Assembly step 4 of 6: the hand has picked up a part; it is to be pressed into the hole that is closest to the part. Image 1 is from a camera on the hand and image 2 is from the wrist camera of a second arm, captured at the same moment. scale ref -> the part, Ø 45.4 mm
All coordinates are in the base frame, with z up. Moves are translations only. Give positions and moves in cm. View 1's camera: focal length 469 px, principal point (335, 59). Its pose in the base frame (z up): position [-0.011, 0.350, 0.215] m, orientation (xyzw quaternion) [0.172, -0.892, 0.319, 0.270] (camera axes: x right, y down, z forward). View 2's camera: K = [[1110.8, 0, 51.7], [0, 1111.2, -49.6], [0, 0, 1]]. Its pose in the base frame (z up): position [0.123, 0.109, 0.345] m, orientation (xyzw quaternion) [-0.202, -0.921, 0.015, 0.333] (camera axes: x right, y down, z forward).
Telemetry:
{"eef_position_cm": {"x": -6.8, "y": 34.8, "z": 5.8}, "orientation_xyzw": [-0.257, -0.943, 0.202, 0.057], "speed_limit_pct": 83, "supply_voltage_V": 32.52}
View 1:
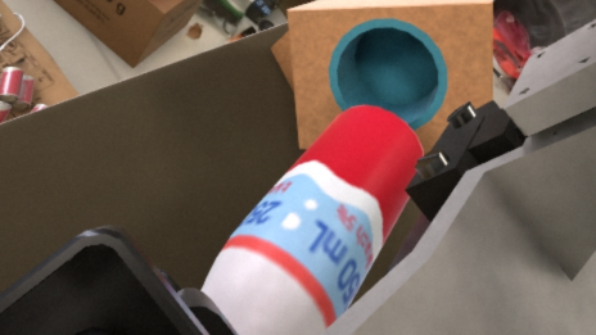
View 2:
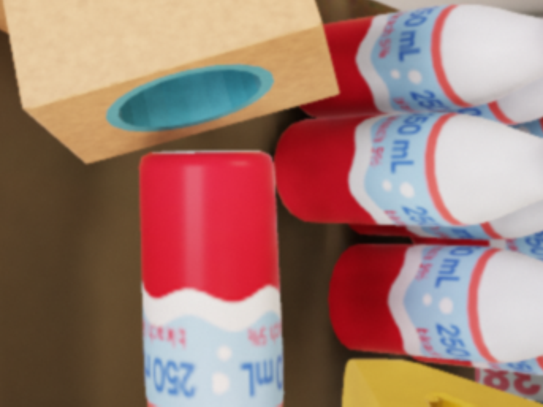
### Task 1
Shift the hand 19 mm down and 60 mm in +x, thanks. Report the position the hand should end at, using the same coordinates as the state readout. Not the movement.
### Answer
{"x": -0.8, "y": 34.8, "z": 3.9}
